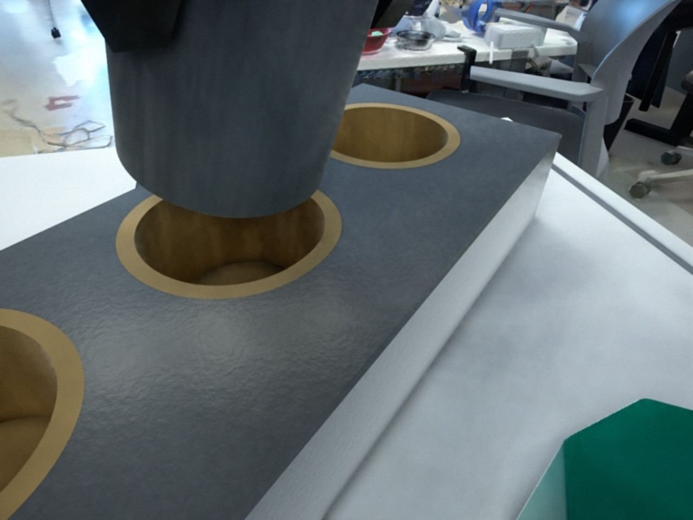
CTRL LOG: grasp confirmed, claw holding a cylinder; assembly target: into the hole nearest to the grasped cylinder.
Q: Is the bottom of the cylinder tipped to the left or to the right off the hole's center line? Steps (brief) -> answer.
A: Bottom at (226, 151)
20 mm back along its center line: (236, 62)
If it were straight, that would be at (212, 53)
The difference has a component of 21.9 px to the right
At about 5.49 px/mm, that's 21.9 / 5.49 = 4.0 mm
Its back end leans asin(4.0 / 20) = 12° that way, so its bottom points to the left
Final answer: left
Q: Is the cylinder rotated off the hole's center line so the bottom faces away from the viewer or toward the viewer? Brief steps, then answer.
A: If it were straight, the cylinder would be seen about 65° from end-on
It's seen about 54° from end-on
Its back end leans 65 - 54 = 11° toward the viewer, so its bottom points away from the viewer
Final answer: away
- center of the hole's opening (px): (232, 223)
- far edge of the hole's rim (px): (226, 178)
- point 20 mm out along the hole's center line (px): (220, 144)
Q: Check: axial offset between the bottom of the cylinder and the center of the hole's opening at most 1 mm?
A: no
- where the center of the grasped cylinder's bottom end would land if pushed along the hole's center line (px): (236, 222)
